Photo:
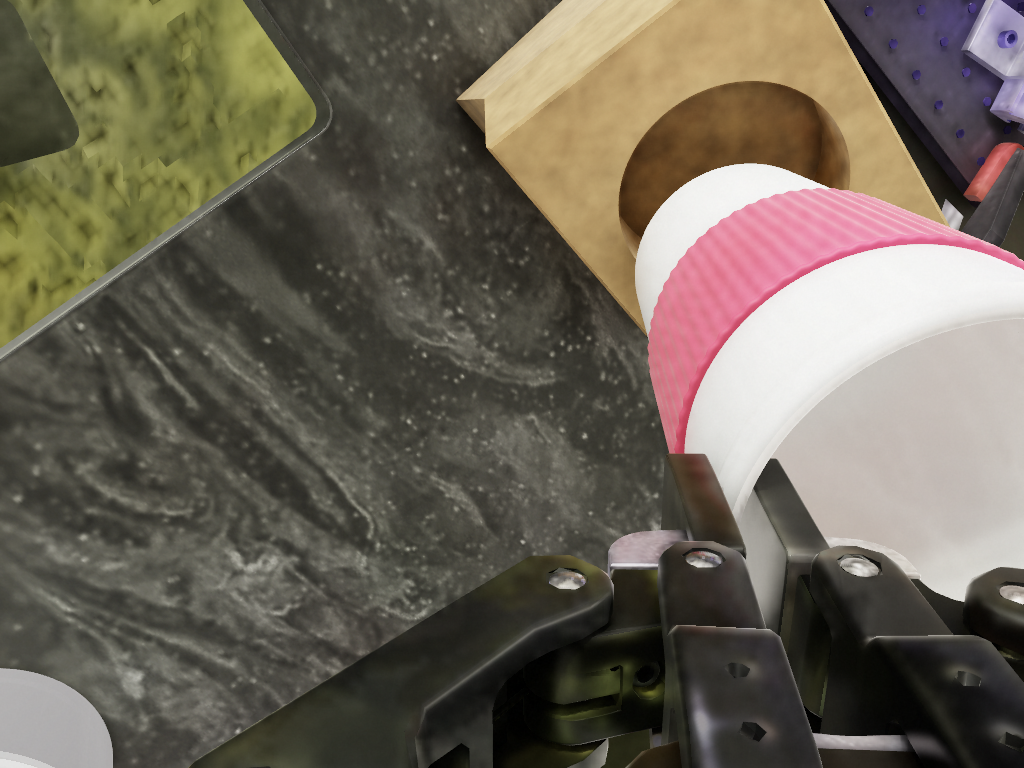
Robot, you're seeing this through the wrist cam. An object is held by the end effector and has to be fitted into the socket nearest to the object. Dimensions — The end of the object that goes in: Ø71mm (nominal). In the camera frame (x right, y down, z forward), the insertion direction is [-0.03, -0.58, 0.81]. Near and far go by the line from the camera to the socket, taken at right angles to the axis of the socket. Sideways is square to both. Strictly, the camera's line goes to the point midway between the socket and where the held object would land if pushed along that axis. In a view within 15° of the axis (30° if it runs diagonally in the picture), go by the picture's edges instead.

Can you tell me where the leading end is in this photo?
(737, 266)

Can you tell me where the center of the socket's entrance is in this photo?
(733, 196)

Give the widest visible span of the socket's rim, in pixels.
242

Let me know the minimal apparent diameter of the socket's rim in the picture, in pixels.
203

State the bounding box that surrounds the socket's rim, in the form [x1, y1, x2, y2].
[618, 81, 849, 296]

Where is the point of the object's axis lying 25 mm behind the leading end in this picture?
(758, 291)

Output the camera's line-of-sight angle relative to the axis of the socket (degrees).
28

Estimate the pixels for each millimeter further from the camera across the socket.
2.8

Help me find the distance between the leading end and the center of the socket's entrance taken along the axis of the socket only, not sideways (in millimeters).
7

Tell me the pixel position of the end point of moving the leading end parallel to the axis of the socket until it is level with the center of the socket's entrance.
(731, 256)

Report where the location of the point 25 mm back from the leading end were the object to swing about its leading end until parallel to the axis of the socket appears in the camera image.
(756, 306)

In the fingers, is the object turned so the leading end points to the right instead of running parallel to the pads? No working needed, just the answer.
No

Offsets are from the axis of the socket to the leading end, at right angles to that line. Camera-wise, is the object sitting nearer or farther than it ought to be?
farther

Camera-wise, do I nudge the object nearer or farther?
nearer

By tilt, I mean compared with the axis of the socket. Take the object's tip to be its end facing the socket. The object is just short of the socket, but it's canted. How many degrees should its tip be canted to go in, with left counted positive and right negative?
-6°

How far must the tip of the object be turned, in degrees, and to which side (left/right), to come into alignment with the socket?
6 degrees, right

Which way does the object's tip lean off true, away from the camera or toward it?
Away

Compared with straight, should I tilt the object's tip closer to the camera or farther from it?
Closer to the camera.

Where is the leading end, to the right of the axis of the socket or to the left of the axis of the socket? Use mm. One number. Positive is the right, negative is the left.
-9
